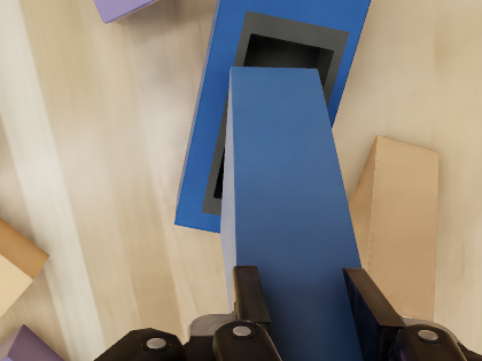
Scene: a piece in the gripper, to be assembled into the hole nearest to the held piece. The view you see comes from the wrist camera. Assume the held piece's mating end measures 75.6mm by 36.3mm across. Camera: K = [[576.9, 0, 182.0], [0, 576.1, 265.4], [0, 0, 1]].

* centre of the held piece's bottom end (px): [265, 157]
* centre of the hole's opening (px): [270, 127]
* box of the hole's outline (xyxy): [212, 32, 334, 212]
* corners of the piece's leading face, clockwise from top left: [230, 65], [317, 68], [297, 239], [219, 236]
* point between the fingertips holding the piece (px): [295, 295]
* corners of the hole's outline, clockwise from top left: [250, 32], [334, 50], [287, 212], [212, 197]
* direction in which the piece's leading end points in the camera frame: [0.02, -0.38, 0.92]
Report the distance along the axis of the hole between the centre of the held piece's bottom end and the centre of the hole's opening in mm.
Hard to tell from nearly end-on: about 20 to 49 mm. A look from the side would settle it.
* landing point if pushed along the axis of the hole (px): [260, 145]
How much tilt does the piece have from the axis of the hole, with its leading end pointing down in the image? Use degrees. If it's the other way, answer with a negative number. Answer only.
1
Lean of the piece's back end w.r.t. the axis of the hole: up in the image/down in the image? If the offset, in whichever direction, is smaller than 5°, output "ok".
ok
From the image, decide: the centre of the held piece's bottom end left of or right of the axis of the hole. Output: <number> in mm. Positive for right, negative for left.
-4
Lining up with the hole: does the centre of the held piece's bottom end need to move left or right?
right
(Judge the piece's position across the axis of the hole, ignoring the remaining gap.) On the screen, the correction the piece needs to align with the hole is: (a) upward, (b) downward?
(a) upward
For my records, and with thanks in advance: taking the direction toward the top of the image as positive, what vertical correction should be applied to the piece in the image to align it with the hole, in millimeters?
+8 mm
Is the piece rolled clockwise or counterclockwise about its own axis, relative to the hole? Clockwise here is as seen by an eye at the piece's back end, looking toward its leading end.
counterclockwise
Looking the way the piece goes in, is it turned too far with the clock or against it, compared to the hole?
Against it
